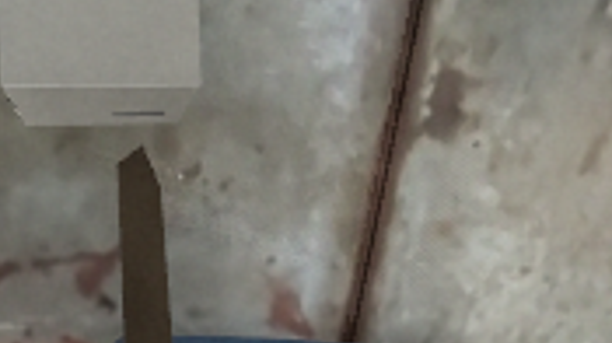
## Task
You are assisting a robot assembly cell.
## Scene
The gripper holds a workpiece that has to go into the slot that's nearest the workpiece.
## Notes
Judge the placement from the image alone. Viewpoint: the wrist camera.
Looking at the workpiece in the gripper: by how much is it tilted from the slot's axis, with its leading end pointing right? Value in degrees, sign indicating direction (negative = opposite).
-1

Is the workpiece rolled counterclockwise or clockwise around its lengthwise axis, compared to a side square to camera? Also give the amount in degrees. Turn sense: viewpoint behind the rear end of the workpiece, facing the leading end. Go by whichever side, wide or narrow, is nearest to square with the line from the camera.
Hard to tell from this view: probably between 34 deg clockwise and 4 deg counterclockwise. A closer look or another angle would help.

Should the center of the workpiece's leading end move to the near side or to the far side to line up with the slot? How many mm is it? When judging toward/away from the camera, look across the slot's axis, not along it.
Can't tell exactly from this view: somewhere between 1.0 mm to the far side and 15.0 mm to the far side. A closer look or another angle would help.

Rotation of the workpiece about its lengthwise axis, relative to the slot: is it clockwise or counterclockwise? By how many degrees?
Hard to tell from this view: probably between 48 deg clockwise and 11 deg clockwise. A closer look or another angle would help.
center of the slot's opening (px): (139, 113)
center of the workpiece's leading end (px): (138, 145)
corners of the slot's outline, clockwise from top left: (112, 111), (166, 111), (164, 115), (112, 116)
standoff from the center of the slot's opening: 8.2 mm
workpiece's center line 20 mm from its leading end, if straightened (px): (141, 231)
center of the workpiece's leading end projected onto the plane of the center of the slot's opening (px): (136, 109)
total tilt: 1 deg
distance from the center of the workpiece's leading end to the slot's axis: 3.7 mm
